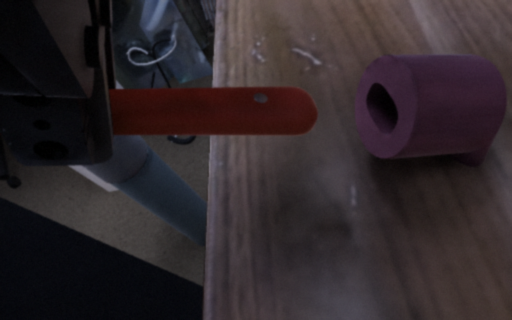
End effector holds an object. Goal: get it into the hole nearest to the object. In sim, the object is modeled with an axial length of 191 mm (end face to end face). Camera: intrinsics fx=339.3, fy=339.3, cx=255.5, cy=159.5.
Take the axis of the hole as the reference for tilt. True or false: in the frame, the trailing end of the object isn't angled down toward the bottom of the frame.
True

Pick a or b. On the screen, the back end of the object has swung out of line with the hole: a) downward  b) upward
b

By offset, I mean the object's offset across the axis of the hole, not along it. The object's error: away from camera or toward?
Away from the camera.

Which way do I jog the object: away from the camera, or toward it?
toward

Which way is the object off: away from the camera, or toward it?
away

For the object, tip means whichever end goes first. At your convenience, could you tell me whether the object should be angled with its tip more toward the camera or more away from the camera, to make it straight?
Toward

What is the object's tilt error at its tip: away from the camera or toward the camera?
The tip is off by 2° away from the camera.
